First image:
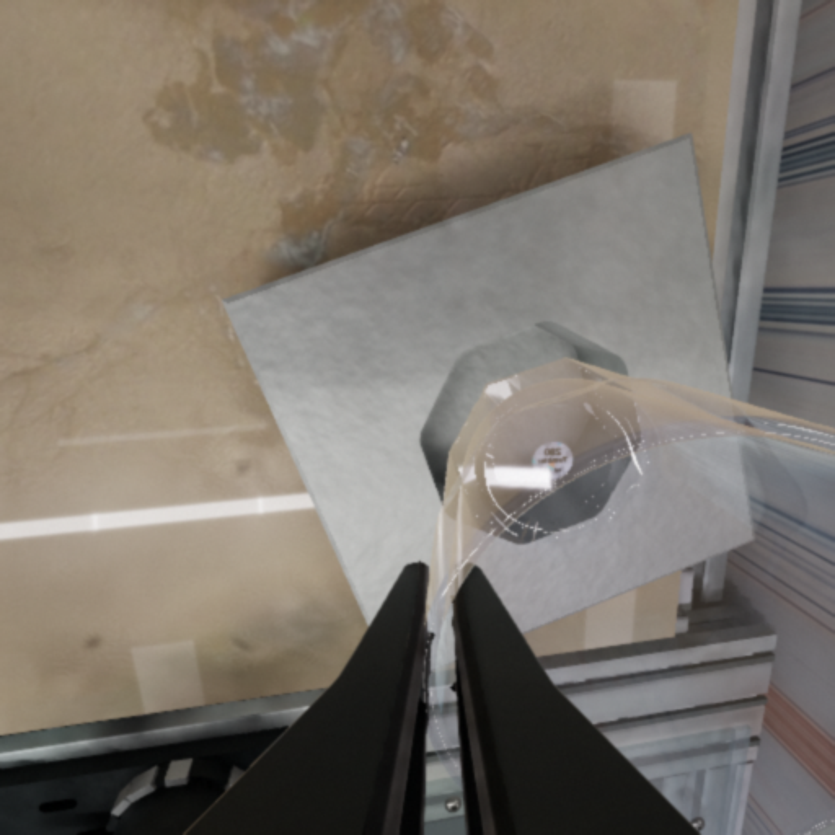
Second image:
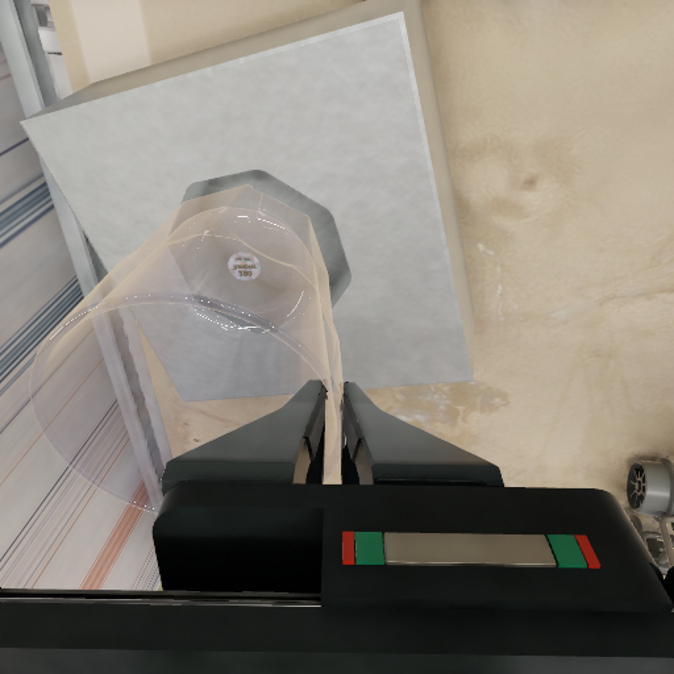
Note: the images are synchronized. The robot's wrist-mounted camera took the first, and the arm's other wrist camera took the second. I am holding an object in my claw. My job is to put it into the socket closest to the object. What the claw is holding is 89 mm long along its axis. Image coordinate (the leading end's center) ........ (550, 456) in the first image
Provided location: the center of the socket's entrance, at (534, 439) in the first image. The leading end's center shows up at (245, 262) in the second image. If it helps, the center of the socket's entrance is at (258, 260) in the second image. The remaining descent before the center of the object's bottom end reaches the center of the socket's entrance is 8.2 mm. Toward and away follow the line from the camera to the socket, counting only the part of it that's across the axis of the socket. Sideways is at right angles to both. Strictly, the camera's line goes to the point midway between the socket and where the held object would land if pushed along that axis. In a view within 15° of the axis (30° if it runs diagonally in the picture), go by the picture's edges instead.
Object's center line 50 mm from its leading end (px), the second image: (220, 339)
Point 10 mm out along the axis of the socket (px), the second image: (250, 273)
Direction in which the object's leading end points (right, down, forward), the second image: [0.04, -0.59, 0.80]

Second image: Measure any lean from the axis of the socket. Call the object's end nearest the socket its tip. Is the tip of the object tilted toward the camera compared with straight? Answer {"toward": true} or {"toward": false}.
{"toward": false}

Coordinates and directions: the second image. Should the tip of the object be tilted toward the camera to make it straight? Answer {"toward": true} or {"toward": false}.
{"toward": true}

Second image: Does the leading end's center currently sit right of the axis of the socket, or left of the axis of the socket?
Left

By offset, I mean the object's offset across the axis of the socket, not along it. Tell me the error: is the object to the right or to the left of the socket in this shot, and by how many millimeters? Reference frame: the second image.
To the left, 4 millimeters
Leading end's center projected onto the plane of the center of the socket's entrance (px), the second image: (252, 252)

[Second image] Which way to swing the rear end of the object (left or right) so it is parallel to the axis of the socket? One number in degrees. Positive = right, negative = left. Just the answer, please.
-7

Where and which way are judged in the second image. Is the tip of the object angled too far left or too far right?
Too far left

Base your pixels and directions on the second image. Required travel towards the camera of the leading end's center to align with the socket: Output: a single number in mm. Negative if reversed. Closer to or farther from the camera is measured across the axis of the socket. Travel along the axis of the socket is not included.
-2

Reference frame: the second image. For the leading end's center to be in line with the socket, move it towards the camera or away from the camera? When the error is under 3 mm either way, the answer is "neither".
neither
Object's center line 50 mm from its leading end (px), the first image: (604, 541)
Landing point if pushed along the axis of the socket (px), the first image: (540, 448)
